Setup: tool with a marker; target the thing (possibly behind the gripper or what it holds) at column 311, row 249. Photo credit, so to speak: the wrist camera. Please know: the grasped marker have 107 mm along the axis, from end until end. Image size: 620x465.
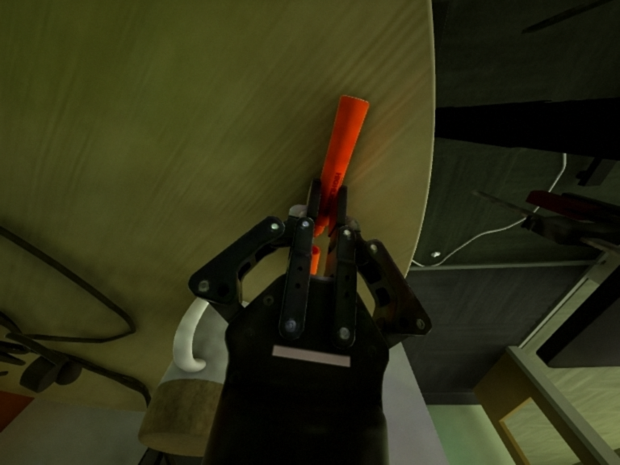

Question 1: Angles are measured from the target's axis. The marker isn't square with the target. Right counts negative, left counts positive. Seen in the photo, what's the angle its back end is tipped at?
-6.7°
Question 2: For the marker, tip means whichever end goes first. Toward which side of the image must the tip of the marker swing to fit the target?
Right
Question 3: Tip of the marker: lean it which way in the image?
Right
